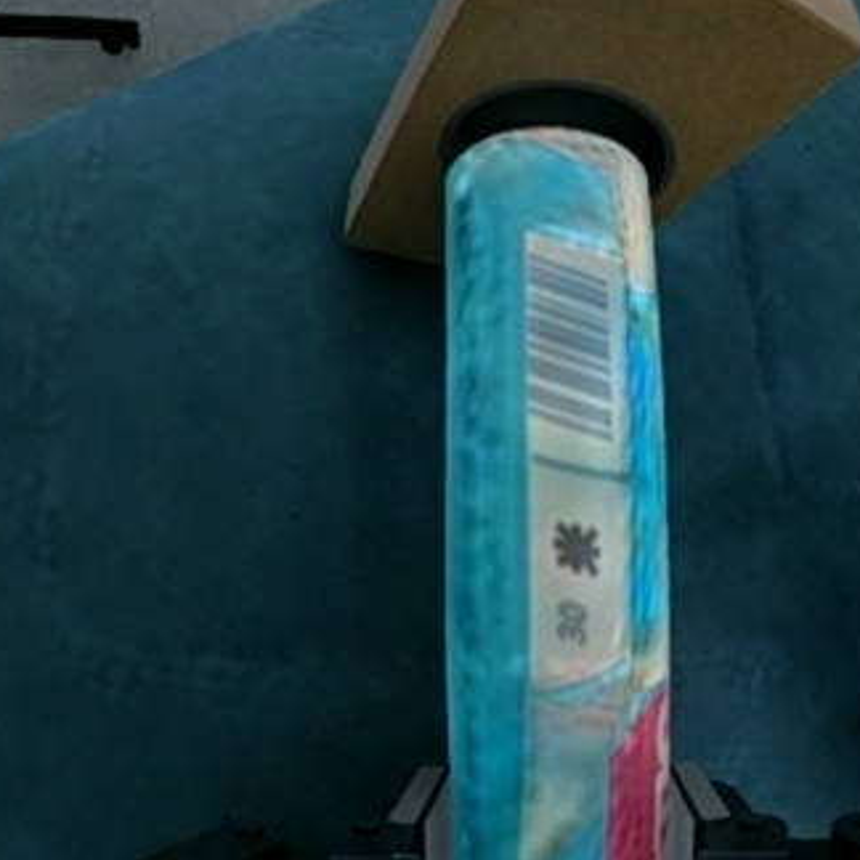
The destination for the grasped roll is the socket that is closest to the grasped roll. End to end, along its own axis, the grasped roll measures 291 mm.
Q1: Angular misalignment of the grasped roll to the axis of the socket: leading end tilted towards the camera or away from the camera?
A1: Towards
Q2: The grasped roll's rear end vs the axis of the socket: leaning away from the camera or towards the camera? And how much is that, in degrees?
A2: Away, 8°
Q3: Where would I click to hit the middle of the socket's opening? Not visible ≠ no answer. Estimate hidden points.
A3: [557, 162]
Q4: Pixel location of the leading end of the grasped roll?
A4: [547, 177]
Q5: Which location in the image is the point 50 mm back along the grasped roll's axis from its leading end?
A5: [553, 388]
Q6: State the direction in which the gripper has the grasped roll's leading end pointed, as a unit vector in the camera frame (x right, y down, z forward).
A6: [-0.01, -0.98, 0.19]
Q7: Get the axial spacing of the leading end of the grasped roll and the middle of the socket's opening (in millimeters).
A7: 4.8 mm
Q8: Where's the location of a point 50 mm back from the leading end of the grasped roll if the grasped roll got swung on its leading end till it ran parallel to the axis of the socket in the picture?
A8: [544, 377]
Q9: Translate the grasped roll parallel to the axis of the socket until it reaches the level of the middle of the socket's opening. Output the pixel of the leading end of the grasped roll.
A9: [547, 161]
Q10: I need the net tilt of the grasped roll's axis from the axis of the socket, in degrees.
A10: 8°
